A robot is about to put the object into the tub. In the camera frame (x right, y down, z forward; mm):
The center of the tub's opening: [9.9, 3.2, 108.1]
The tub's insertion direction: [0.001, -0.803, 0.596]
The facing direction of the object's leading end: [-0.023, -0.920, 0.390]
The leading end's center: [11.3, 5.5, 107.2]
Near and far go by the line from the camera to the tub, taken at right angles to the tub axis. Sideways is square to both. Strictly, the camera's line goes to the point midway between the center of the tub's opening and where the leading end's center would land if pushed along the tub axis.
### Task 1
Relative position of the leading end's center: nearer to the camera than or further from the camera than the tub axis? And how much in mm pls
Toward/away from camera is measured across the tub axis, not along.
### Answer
0.9 mm further
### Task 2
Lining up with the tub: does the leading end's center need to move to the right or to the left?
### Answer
Left
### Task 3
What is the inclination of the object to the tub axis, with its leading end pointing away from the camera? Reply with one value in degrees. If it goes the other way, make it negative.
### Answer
-13.7
